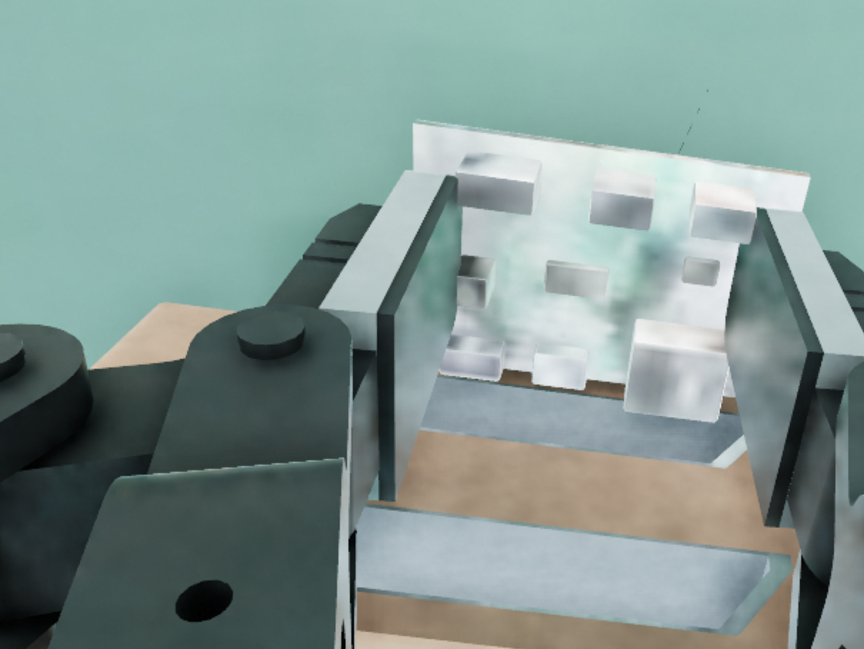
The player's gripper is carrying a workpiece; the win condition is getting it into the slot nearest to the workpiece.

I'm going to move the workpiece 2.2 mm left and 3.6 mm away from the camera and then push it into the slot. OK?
Not yet. That move goes the wrong way. Tilt the workpiece's rear end 3 deg away from the camera, pivoting on its leading end. Move the workpiece 2.2 mm left and 3.6 mm toward the camera. Then guide it straight in.
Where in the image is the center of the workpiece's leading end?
(584, 391)
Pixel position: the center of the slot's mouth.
(566, 418)
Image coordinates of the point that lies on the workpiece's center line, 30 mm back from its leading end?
(605, 216)
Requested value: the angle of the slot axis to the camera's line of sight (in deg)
51 deg
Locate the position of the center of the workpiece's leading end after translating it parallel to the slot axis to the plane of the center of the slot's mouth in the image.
(582, 405)
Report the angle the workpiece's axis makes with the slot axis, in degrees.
3 deg
